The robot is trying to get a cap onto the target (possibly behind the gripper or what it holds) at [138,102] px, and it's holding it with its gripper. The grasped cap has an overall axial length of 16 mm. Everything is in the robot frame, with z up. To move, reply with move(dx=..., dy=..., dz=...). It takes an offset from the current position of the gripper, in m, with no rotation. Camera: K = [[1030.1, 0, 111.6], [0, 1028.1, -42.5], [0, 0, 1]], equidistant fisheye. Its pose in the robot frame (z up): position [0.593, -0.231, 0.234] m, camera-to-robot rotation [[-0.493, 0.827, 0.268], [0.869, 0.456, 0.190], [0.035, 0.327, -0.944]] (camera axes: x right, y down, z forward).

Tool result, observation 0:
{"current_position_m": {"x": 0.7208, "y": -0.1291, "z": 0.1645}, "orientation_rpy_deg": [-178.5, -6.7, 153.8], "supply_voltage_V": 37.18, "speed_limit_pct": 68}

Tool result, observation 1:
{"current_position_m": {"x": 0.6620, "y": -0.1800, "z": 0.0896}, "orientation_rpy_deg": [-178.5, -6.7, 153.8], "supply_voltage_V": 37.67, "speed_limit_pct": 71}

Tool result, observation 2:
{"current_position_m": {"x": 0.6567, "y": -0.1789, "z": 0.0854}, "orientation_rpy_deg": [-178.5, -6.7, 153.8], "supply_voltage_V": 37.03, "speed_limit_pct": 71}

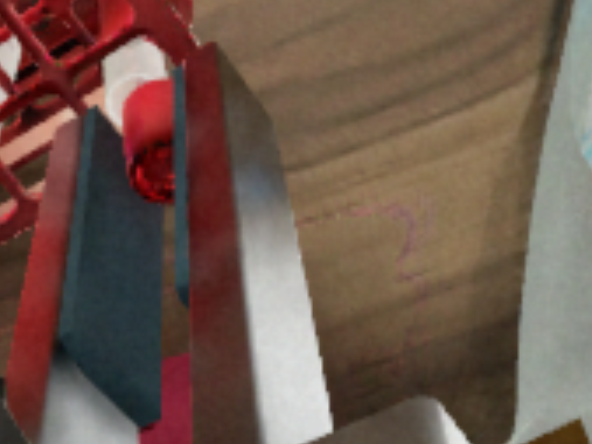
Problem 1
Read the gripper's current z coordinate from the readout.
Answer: 0.0854
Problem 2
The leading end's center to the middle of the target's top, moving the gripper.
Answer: move(dx=0.0018, dy=-0.0040, dz=-0.0023)
